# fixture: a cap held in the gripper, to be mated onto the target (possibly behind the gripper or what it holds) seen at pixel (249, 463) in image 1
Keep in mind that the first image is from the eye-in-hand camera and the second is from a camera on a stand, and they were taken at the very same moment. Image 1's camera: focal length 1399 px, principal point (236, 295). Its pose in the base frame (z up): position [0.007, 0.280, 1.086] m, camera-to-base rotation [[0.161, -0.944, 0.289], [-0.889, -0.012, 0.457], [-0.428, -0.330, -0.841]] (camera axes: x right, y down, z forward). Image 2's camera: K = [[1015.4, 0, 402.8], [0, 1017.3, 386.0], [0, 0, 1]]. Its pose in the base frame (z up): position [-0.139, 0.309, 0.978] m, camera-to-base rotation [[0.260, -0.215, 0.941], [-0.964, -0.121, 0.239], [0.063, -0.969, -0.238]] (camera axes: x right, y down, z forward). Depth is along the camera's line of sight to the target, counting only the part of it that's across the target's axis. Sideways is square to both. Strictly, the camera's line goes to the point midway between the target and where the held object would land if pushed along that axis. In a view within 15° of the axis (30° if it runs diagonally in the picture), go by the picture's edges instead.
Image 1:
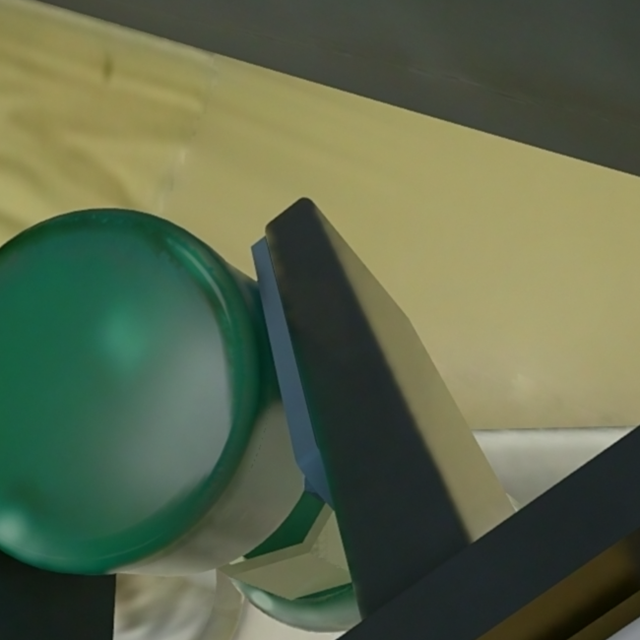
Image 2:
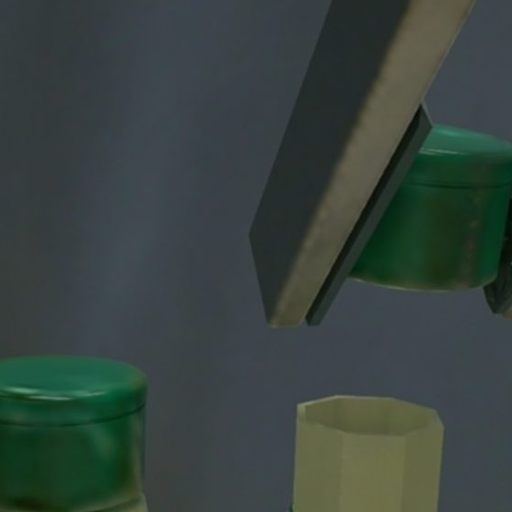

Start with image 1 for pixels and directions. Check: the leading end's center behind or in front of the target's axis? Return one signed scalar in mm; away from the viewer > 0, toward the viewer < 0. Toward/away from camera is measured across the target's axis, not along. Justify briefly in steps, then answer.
Image 1: leading end at (174, 416), target at (249, 463)
Image 2: leading end at (401, 263), target at (369, 414)
Let g be the gap along the axis, d the offset away from image 1's camera, and s the offset downward in image 1
s ≈ -0.7 mm
In image 1 it looks 9.6 mm out along the axis: 0.48 g + 0.88 d = 9.6
In image 2 it looks 27.5 mm out along the axis: 0.96 g + 0.16 d - 0.21 s = 27.5
Solving: g = 29.3 mm, d = -5.1 mm
Final answer: -5.1
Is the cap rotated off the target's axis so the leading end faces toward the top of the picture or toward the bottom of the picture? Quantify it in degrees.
4° up
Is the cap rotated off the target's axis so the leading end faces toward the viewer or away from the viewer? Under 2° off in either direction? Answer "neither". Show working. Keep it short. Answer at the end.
If it were straight, the cap would be seen about 32° from end-on
It's seen about 25° from end-on
Its back end leans 32 - 25 = 7° toward the viewer, so its leading end points away from the viewer
Final answer: Away
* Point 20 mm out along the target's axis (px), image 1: (177, 424)
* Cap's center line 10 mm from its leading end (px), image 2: (409, 208)
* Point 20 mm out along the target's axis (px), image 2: (375, 310)
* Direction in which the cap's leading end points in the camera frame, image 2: [-0.13, 0.92, 0.37]
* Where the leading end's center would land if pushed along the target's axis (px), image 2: (392, 419)
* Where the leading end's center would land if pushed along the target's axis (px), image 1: (282, 475)
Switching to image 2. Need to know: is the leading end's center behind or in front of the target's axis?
In front
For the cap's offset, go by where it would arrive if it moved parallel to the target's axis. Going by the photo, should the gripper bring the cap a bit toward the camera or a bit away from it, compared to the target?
A bit away from the camera, 2.4 mm.
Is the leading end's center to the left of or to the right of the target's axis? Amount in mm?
4.3 mm right
